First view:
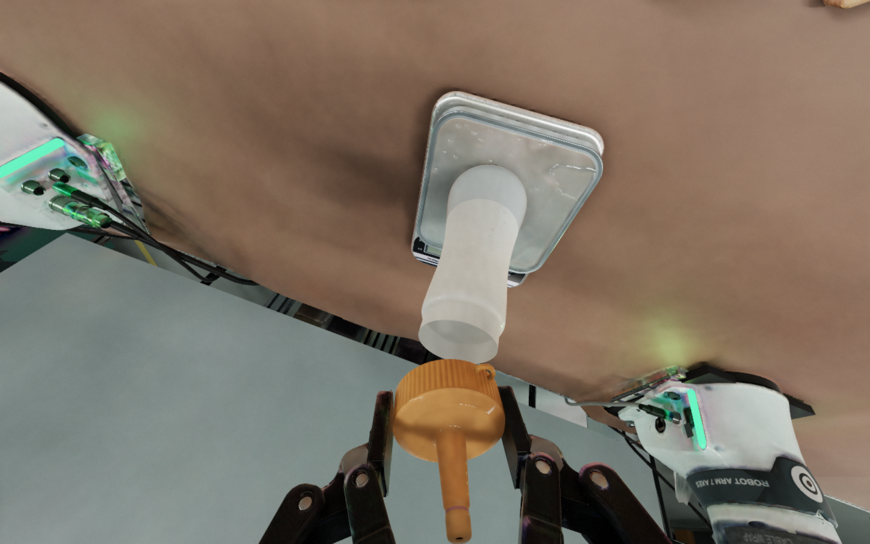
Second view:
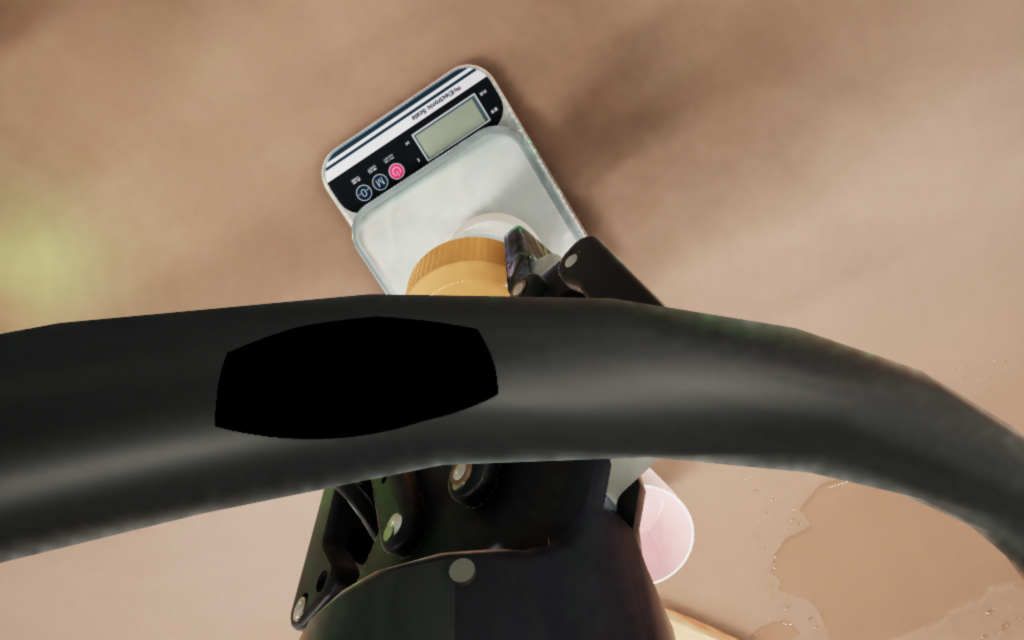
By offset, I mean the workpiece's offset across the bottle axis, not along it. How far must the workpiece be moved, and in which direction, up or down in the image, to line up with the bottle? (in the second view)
1.0 mm up
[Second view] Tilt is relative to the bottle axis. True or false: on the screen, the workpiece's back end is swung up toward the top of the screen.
False
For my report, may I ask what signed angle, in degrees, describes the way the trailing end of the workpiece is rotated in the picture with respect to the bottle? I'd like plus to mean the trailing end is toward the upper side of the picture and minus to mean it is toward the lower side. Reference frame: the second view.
-25.5°
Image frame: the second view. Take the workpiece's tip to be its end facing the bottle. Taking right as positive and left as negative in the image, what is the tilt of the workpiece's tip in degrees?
-2.0°
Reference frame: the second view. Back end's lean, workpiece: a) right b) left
a
